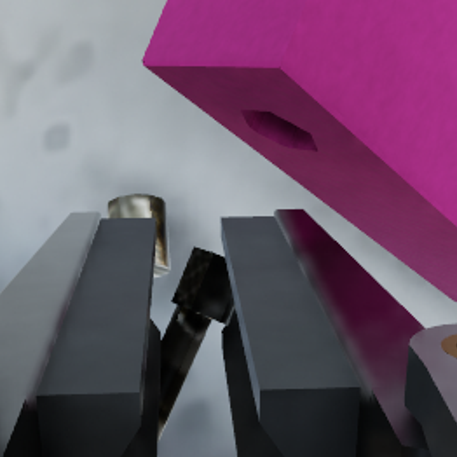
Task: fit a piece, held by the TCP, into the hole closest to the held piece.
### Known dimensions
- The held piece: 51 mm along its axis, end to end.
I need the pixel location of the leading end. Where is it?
(223, 258)
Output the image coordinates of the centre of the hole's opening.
(279, 130)
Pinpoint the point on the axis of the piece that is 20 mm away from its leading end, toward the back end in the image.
(168, 387)
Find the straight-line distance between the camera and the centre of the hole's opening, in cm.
13.0 cm
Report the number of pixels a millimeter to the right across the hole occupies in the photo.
7.0
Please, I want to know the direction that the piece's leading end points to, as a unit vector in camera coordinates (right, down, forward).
[0.40, -0.91, -0.08]
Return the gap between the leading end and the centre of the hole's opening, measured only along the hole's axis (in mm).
20 mm
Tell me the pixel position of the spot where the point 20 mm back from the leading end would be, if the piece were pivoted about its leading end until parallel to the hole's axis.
(168, 387)
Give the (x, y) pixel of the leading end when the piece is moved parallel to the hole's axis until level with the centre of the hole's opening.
(279, 125)
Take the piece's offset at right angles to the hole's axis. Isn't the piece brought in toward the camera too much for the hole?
Yes
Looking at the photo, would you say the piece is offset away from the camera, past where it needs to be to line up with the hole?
No
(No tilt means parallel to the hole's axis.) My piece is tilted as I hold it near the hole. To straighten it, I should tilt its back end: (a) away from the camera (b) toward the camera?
b
